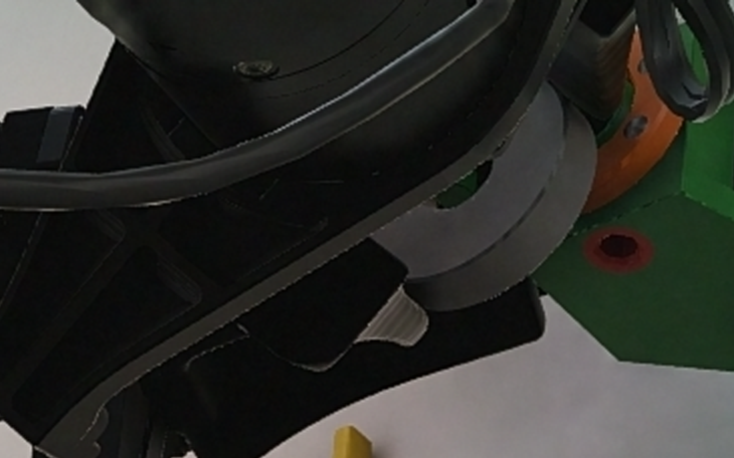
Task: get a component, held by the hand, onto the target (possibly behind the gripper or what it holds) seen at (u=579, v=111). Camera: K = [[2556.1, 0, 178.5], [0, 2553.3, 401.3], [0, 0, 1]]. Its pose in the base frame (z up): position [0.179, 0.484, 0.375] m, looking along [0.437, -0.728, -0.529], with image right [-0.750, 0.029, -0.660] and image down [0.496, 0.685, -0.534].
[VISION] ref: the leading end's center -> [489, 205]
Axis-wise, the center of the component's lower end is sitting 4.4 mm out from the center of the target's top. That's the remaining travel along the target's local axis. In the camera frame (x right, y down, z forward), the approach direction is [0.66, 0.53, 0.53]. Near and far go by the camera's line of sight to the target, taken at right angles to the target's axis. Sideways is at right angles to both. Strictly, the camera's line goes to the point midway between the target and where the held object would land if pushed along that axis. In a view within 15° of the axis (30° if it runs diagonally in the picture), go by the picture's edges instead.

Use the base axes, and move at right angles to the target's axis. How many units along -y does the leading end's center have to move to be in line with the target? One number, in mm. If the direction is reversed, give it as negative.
15.1

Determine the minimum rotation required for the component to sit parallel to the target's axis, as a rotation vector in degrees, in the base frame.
[2, 2, 0]

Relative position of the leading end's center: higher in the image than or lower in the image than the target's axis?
Lower

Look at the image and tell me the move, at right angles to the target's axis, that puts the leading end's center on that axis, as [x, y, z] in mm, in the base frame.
[-19.8, -15.1, 0.0]

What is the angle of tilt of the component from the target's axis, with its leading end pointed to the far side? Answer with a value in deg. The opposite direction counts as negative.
3
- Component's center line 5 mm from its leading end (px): [474, 189]
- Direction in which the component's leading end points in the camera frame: [0.64, 0.52, 0.57]
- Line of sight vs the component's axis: 53 degrees
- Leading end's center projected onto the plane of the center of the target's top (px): [503, 218]
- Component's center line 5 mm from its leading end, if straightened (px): [473, 189]
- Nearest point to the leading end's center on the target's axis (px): [566, 97]
